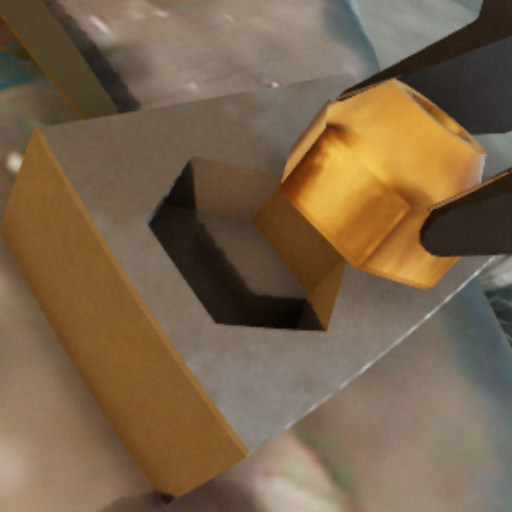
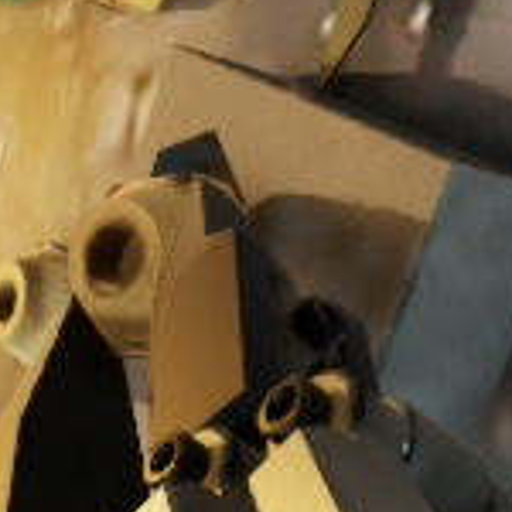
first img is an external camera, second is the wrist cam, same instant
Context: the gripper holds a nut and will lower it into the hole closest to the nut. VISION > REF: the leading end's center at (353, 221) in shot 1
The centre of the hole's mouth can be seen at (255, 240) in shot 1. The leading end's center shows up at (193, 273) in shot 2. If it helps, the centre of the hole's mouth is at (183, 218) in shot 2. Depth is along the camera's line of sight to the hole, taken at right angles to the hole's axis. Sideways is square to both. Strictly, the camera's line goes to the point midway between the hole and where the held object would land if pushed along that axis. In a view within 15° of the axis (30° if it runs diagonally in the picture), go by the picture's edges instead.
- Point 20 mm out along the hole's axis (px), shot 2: (71, 195)
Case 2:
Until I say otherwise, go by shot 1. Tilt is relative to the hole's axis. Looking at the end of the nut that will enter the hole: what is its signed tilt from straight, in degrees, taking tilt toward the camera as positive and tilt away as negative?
18°
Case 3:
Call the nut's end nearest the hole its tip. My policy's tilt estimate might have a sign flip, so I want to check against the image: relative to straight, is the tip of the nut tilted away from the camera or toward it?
The tip is tilted toward the camera.
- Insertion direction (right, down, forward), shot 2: [0.82, 0.24, 0.52]
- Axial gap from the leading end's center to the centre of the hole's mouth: 4.2 mm
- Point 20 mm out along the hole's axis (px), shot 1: (339, 135)
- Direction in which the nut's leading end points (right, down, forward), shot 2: [0.60, 0.26, 0.76]
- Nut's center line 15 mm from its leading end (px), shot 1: (423, 136)
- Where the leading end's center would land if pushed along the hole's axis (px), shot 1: (336, 239)
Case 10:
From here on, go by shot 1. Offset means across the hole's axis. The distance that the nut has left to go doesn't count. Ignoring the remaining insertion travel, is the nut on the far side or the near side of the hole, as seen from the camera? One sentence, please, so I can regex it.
It is on the far side.
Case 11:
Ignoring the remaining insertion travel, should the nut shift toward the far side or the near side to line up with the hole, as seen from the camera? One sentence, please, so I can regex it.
It should shift toward the near side.
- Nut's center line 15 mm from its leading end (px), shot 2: (128, 260)
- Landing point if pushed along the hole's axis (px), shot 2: (216, 277)
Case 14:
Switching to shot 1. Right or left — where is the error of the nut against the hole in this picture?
Right
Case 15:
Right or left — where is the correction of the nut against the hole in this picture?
Left
